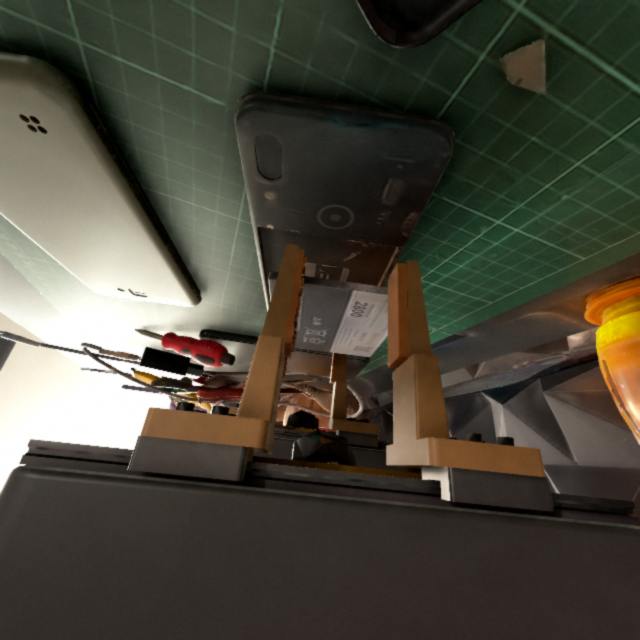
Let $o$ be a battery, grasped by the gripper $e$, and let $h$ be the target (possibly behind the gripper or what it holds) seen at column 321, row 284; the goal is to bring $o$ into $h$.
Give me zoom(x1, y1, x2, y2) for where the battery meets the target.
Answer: zoom(150, 80, 520, 450)
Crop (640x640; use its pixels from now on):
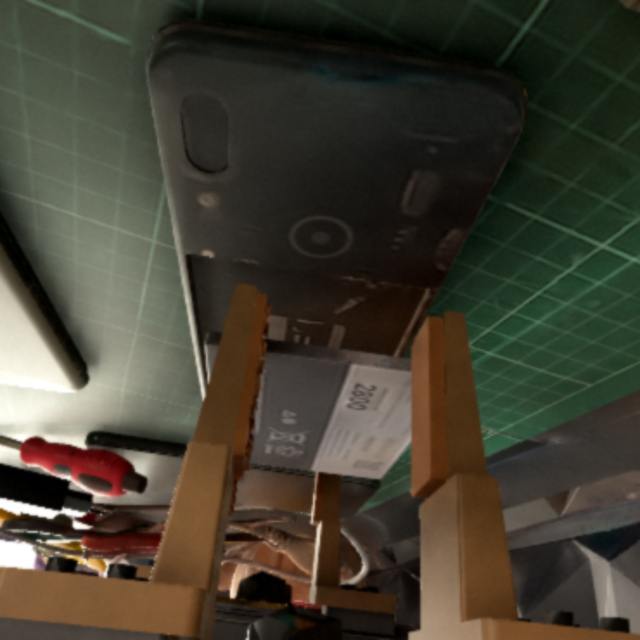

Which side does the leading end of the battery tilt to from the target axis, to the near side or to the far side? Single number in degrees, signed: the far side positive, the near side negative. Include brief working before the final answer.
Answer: If it were straight, the battery would be seen about 65° from end-on
It's seen about 65° from end-on
Its rear end leans 65 - 65 = 0°
Answer: 0

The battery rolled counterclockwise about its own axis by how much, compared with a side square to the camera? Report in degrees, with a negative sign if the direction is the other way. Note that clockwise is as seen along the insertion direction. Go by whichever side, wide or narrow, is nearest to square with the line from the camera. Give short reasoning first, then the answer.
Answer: Across its leading end, its midline runs from [212, 402] to [413, 429]
Square to the camera, that would run from [213, 406] to [415, 426]
So it's rolled about 5° clockwise
Answer: -5

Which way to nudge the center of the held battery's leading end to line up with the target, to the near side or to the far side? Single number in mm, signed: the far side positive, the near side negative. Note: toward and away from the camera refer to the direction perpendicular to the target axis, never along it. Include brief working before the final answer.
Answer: Leading end at [313, 416], target at [295, 354]
Gap along the axis ≈ 22.8 mm
Pushed straight in, it lands at [321, 349]
Its miss has a component of 7.3 px to the near side
Scale that way ≈ 1.67 px/mm
Offset = 7.3 / 1.67 = 4.4 mm
Answer: 4.4

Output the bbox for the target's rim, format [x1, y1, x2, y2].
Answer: [183, 252, 432, 418]

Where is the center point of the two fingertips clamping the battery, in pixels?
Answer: [345, 321]

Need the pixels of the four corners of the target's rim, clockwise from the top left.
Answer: [183, 252], [432, 288], [367, 418], [206, 396]

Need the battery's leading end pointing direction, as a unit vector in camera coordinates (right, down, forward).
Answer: [0.10, -0.90, 0.42]

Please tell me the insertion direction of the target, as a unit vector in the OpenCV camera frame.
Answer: [0.11, -0.90, 0.41]

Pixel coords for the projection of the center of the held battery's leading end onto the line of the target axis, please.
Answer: [287, 419]

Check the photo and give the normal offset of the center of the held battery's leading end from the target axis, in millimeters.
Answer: 8.8 mm

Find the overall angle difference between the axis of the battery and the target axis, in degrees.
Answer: 1 degree
